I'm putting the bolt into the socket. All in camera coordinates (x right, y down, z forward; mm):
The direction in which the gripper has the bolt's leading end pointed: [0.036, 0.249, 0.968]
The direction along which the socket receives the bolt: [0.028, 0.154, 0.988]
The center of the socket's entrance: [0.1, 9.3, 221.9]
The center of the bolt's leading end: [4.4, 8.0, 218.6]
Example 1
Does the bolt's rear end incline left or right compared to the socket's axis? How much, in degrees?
0.4° left
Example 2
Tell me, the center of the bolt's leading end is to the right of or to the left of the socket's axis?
right
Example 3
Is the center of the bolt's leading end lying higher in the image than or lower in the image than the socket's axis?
higher
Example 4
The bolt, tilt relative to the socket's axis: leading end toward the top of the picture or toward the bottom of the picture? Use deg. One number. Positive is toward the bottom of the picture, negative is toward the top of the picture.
5.6
